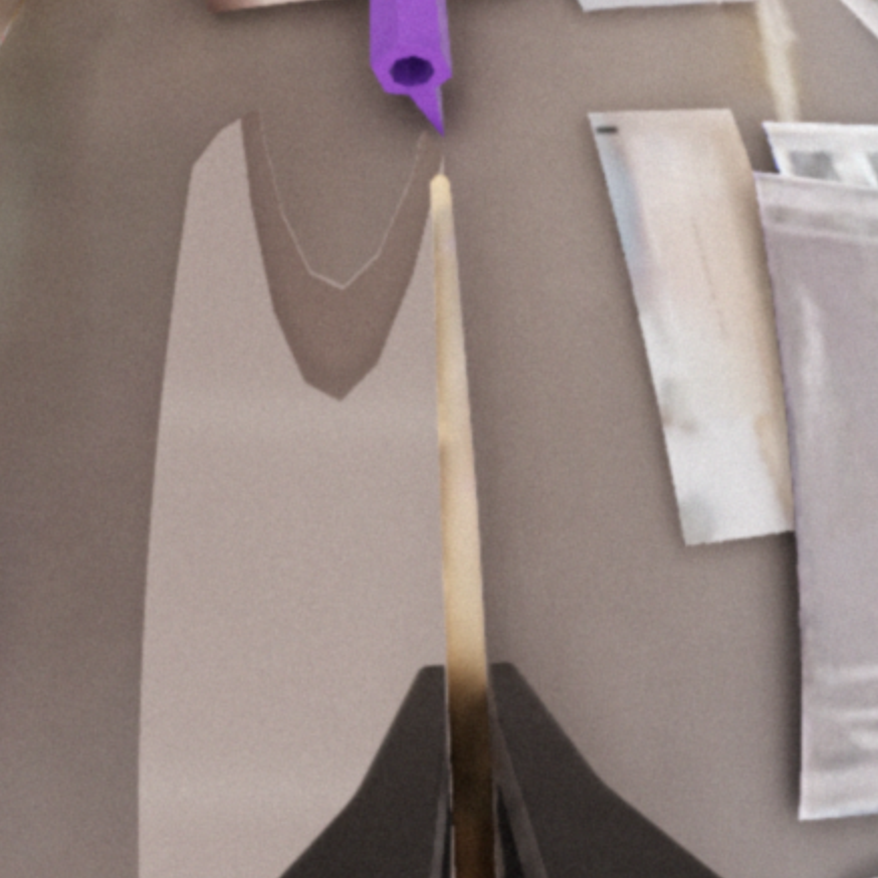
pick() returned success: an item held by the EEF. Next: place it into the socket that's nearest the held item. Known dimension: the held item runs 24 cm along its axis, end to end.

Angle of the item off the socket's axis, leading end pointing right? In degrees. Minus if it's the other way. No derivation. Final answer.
0
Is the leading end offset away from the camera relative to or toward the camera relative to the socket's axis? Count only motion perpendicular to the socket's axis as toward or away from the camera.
Toward
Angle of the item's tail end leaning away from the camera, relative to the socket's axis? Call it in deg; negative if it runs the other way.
-5
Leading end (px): (439, 178)
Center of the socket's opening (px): (411, 71)
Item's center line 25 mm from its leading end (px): (446, 297)
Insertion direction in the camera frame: [-0.04, -0.94, 0.33]
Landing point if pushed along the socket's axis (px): (432, 64)
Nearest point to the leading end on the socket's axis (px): (417, 185)
